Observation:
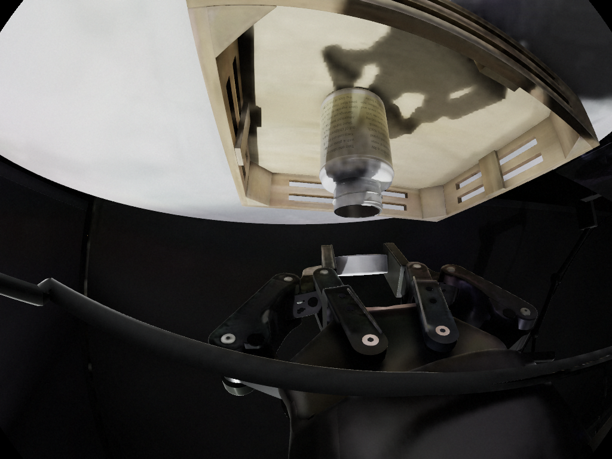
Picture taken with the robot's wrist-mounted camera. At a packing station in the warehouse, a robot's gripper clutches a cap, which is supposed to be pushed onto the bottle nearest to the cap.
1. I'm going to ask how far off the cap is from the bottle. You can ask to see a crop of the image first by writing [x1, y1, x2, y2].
[310, 160, 430, 280]
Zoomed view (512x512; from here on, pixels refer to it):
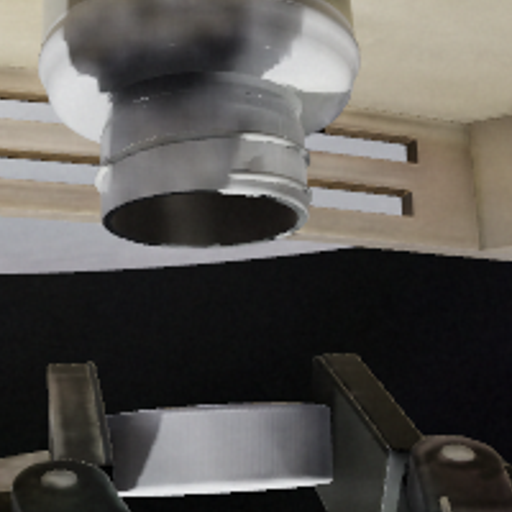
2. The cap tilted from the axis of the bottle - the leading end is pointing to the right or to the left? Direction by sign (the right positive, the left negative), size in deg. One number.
-3.0
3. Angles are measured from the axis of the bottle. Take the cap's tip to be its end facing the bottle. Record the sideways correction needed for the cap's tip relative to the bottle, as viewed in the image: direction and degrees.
Right, 3.0°
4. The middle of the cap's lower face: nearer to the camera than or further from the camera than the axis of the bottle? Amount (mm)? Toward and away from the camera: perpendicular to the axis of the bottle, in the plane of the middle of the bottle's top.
2.1 mm nearer
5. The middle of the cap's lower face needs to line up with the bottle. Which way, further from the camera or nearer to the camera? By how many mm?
2.1 mm further
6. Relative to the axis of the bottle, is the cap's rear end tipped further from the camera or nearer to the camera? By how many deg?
1.0 deg further
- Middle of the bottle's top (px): [205, 222]
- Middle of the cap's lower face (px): [206, 418]
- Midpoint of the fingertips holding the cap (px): [201, 414]
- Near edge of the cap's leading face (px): [206, 405]
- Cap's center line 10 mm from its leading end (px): [209, 481]
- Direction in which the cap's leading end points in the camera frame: [-0.03, -0.98, 0.21]
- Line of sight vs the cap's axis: 84.8 deg
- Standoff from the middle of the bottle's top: 32.8 mm
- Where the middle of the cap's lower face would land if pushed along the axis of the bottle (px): [204, 218]
